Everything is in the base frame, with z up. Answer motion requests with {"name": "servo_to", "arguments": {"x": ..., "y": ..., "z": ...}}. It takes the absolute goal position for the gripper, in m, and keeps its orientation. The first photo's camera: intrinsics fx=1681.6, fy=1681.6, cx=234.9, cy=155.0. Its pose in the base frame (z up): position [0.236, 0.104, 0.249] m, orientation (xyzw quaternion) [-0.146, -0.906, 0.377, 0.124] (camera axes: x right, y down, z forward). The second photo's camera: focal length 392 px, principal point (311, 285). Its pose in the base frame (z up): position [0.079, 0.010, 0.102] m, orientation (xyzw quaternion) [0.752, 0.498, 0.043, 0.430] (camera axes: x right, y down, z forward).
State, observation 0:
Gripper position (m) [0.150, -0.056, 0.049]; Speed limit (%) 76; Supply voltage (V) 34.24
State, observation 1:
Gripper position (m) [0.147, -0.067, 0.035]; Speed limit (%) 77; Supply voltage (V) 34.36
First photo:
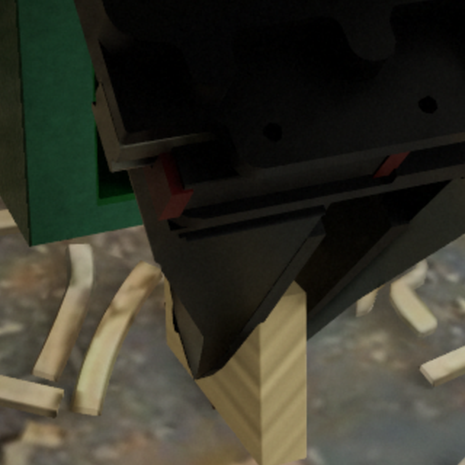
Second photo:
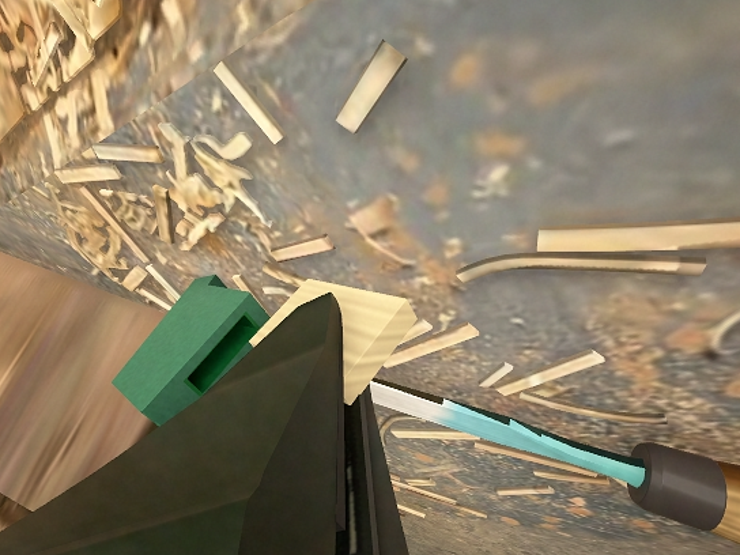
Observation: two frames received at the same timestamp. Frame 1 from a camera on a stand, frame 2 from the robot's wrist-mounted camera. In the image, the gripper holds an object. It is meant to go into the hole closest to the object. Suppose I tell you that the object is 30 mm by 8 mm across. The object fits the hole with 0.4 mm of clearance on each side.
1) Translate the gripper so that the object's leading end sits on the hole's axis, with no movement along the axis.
{"name": "servo_to", "arguments": {"x": 0.151, "y": -0.072, "z": 0.053}}
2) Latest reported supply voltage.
34.36 V
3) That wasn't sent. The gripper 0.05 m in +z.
{"name": "servo_to", "arguments": {"x": 0.147, "y": -0.067, "z": 0.085}}
